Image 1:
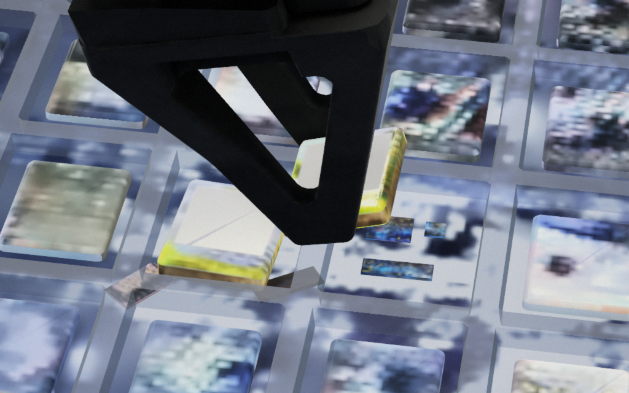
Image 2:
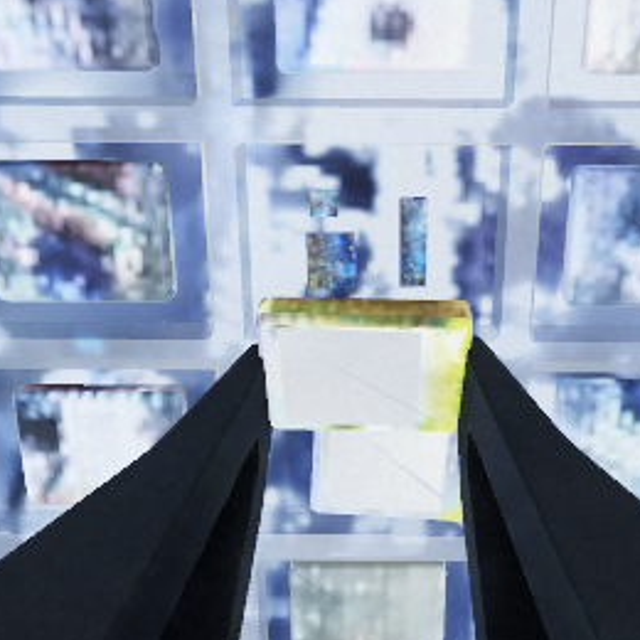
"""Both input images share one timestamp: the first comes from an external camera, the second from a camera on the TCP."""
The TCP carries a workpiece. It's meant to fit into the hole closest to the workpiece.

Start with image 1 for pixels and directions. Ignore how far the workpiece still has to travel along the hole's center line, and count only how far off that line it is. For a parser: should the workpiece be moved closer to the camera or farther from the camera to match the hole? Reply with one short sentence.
It should be moved closer to the camera.

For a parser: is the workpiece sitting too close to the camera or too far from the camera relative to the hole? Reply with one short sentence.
It is too far from the camera.

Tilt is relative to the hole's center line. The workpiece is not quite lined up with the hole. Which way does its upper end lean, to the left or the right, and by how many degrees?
To the left, 18°

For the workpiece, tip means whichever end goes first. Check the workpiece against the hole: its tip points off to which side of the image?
Right

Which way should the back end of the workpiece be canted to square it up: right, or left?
It should be canted right.

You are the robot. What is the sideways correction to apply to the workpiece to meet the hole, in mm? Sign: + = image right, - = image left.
+14 mm

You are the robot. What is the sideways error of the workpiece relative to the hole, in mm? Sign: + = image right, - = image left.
-14 mm

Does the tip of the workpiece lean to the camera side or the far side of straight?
It leans to the camera side, by 3°.

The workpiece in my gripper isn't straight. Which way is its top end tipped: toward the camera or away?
Away from the camera.

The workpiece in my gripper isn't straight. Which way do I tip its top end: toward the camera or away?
Toward the camera.
